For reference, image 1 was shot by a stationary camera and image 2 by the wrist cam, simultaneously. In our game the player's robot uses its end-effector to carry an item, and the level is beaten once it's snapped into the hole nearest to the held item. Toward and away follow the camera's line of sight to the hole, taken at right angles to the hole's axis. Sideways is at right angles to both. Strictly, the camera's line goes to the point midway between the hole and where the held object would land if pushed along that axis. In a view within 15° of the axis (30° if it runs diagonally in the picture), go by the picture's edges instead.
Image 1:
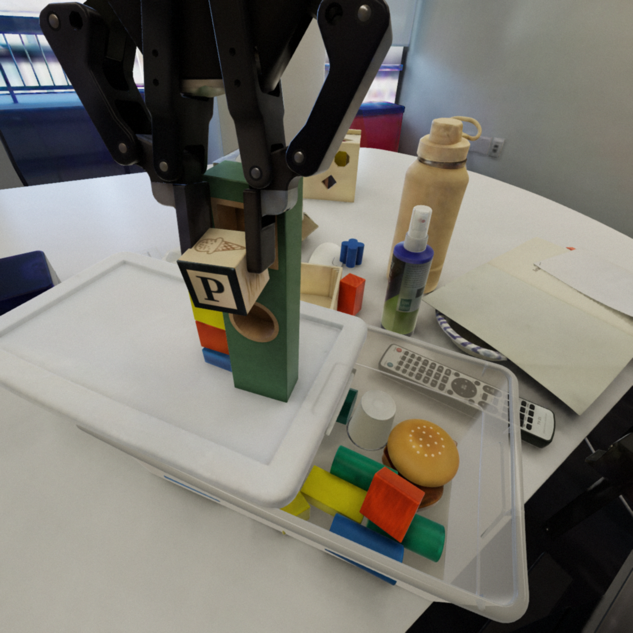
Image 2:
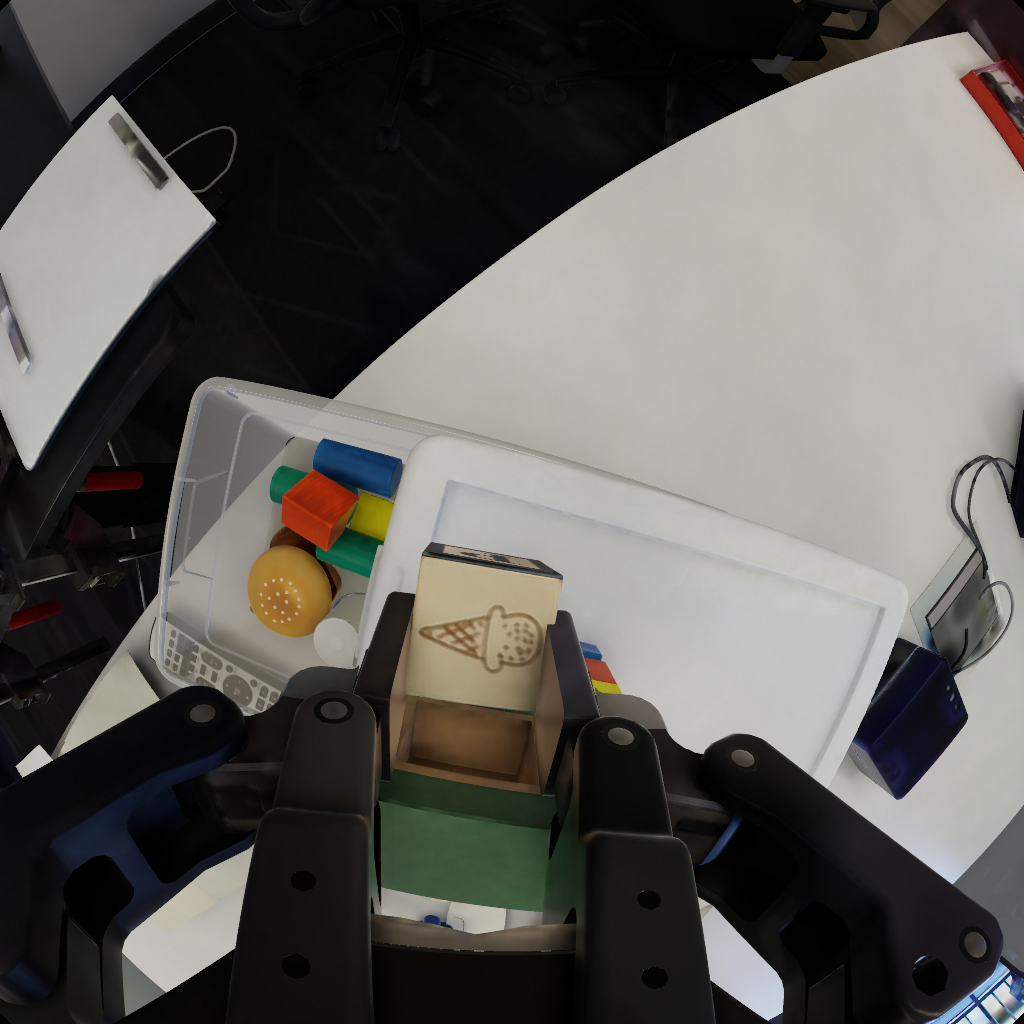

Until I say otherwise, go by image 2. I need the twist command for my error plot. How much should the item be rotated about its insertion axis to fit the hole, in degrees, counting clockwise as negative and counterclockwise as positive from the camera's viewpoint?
-4.8°

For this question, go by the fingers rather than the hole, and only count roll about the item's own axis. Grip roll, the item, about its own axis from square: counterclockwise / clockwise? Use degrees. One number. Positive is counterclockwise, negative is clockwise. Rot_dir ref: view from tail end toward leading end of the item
1.4

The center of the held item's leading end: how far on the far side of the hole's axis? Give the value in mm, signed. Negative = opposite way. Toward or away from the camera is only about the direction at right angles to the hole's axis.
3.8

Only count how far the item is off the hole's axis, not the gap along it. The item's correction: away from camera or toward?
Toward the camera.

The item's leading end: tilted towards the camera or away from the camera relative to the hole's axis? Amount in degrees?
towards, 4.7°

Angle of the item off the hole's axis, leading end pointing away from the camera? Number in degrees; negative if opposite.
-4.7

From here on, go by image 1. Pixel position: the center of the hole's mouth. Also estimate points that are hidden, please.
(245, 235)

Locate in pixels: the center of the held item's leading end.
(240, 253)

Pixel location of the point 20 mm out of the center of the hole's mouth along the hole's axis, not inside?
(228, 252)

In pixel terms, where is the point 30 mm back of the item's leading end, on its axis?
(212, 288)

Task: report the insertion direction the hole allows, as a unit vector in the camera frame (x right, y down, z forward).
[0.30, -0.61, 0.74]

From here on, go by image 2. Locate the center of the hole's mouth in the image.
(471, 739)

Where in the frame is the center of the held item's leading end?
(468, 683)

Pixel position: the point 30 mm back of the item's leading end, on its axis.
(489, 560)

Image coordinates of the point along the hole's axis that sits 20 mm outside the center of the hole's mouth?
(486, 666)

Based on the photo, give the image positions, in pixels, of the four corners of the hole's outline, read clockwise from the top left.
(417, 700), (532, 721), (539, 785), (394, 760)

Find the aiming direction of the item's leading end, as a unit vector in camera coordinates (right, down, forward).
[-0.18, 0.98, -0.01]

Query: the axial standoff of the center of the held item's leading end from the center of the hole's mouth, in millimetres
13.2 mm

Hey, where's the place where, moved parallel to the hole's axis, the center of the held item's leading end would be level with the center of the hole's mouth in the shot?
(459, 729)

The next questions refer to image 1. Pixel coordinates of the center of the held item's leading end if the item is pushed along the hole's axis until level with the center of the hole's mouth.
(251, 242)
